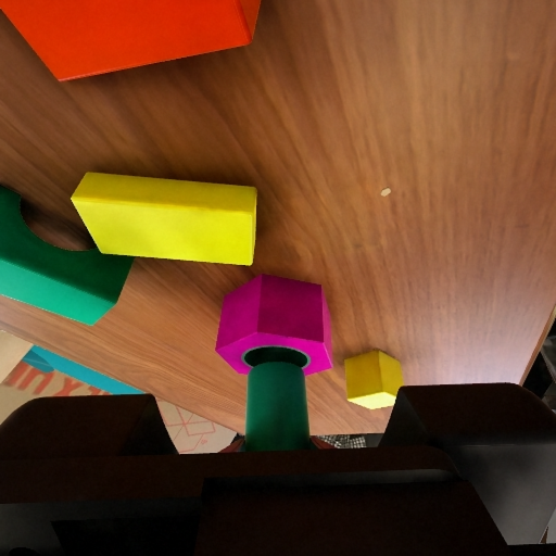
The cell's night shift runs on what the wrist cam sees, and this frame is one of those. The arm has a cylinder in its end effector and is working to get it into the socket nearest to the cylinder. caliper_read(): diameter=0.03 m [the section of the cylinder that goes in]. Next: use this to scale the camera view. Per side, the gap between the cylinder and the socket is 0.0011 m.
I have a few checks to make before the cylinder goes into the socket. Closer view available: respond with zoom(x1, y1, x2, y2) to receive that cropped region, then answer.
zoom(180, 290, 370, 480)
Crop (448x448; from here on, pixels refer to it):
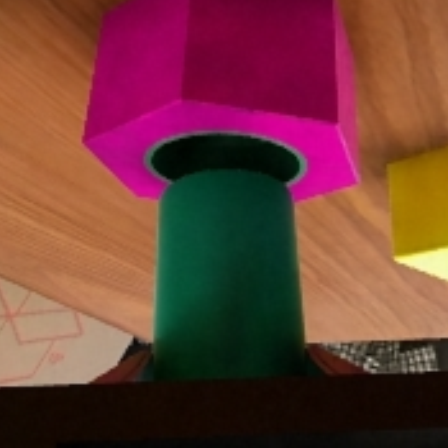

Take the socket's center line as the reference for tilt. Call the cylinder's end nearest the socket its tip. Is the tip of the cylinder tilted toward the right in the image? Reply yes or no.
no

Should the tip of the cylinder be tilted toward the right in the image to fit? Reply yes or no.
yes

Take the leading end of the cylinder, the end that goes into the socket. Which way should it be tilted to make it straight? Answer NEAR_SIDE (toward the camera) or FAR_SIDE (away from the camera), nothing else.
NEAR_SIDE

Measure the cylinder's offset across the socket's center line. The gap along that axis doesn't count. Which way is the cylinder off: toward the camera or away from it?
Away from the camera, 9.1 mm.
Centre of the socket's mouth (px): (225, 165)
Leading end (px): (226, 199)
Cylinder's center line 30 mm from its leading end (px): (228, 343)
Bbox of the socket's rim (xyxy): [151, 134, 300, 192]
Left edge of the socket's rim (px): (150, 161)
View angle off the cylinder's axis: 64°
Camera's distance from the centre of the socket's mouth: 17.2 cm
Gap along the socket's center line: 4.2 mm
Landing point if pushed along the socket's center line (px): (227, 181)
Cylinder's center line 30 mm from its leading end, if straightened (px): (219, 347)
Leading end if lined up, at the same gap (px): (224, 184)
